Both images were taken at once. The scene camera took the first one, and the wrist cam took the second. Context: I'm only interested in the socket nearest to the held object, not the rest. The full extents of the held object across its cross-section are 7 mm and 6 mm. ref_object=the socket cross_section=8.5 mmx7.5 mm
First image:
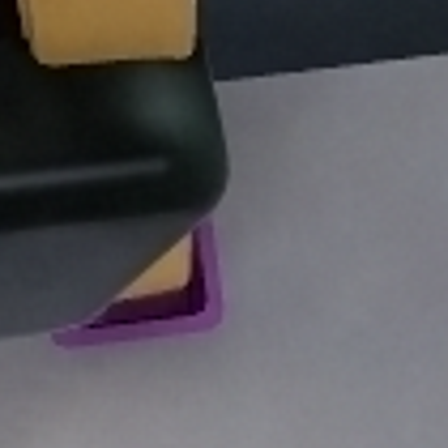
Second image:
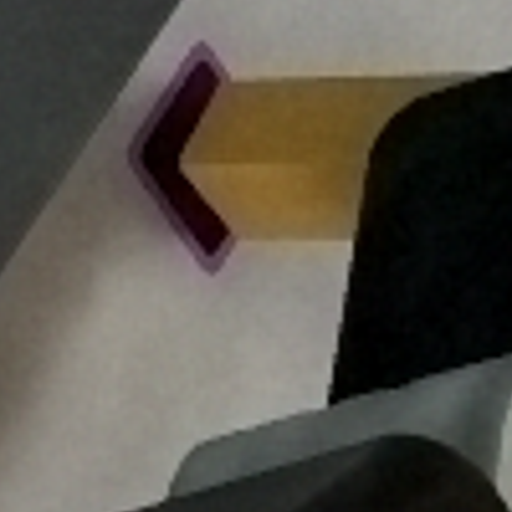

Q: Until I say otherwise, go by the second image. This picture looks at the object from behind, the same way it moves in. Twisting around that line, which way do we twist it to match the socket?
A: Clockwise.
